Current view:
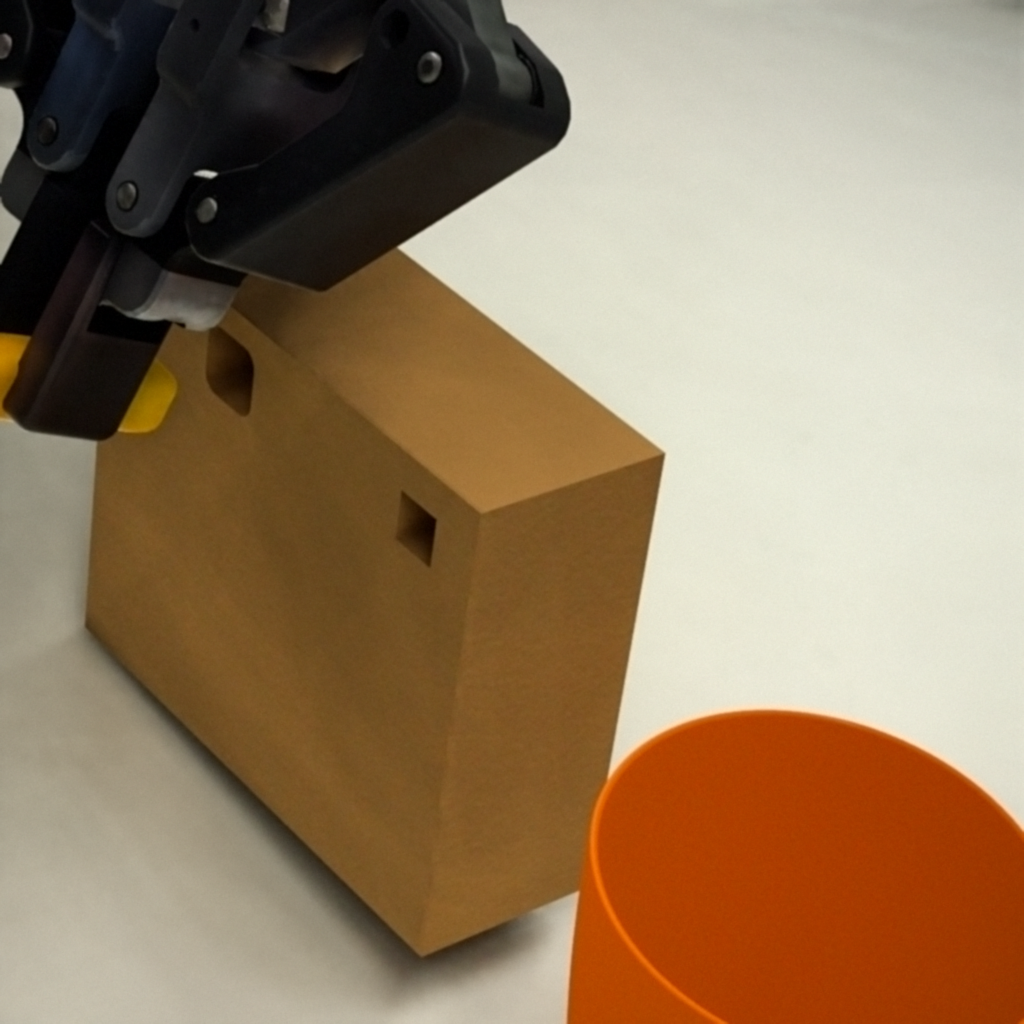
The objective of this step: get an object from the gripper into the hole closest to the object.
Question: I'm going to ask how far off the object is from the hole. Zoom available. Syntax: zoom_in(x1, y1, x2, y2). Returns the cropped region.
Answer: zoom_in(0, 240, 430, 670)
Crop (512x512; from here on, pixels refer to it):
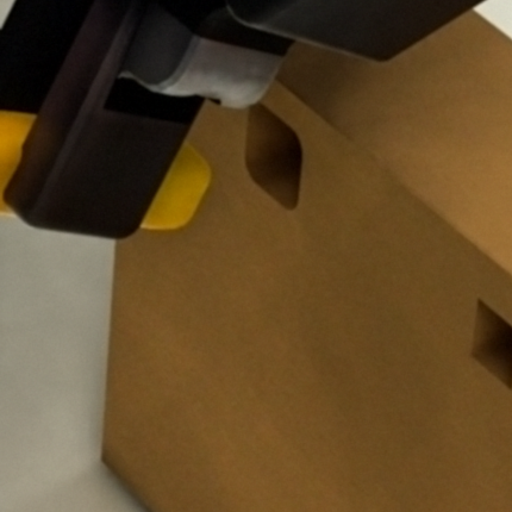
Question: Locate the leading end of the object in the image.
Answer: x=185, y=181
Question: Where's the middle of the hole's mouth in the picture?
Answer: x=273, y=155
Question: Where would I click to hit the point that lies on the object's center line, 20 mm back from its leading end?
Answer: x=81, y=170
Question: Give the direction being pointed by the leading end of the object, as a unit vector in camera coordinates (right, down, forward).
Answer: [0.66, 0.05, 0.75]
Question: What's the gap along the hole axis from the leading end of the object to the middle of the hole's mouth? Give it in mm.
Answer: 15.2 mm
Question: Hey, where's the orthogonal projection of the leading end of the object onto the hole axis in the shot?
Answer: x=186, y=180
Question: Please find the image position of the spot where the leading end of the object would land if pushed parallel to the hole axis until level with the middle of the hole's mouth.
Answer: x=272, y=157
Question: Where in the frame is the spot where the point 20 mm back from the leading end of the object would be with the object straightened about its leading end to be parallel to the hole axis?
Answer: x=67, y=215
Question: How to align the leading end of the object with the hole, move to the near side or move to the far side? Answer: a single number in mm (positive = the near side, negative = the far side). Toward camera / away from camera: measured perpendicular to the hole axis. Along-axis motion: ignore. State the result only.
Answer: 0.3
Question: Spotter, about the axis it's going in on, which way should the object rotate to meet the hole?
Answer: Counterclockwise
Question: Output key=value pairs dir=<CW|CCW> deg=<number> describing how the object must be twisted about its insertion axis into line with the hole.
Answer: dir=CCW deg=6
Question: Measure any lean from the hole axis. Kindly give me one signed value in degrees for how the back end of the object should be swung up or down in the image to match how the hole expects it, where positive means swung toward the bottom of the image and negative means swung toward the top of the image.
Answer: +16°
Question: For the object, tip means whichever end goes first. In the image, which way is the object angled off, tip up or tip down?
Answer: Tip down
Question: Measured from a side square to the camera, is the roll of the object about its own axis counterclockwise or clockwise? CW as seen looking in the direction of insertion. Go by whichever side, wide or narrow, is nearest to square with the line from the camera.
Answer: clockwise
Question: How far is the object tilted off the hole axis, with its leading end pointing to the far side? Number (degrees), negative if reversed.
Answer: 15
